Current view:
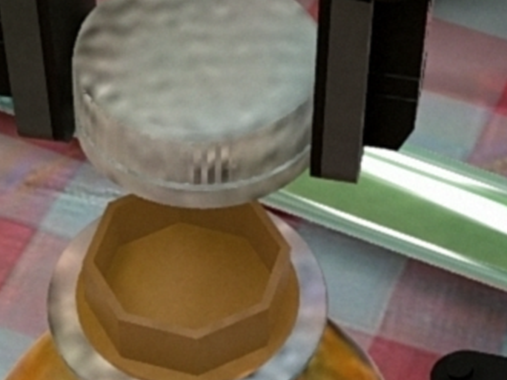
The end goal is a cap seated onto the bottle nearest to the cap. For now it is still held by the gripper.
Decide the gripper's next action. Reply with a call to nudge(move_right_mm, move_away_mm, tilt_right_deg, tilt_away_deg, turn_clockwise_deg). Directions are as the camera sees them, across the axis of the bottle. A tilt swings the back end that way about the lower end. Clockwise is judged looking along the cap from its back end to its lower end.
nudge(-2.5, -10.8, 0, -5, 0)
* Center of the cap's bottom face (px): [201, 119]
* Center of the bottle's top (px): [187, 253]
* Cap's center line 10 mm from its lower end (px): [201, 66]
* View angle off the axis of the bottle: 38°
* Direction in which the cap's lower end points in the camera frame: [-0.08, 0.64, 0.76]
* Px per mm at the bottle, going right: 6.9
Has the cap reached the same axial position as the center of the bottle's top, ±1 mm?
No
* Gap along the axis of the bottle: 17.2 mm
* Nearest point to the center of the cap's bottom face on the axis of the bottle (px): [185, 177]
